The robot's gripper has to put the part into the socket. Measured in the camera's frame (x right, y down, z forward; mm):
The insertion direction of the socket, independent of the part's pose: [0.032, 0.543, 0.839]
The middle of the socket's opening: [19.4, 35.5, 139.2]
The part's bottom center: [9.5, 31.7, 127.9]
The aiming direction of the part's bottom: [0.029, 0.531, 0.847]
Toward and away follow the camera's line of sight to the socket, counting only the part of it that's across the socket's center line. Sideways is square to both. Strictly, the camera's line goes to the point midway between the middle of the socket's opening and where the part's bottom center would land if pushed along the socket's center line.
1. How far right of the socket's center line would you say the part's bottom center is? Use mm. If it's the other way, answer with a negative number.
-9

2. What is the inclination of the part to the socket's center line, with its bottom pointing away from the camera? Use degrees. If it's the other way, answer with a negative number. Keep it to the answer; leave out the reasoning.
1

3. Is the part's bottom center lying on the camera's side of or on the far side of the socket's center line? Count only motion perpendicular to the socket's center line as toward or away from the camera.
camera's side

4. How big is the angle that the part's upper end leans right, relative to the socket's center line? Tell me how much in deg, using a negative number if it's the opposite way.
0
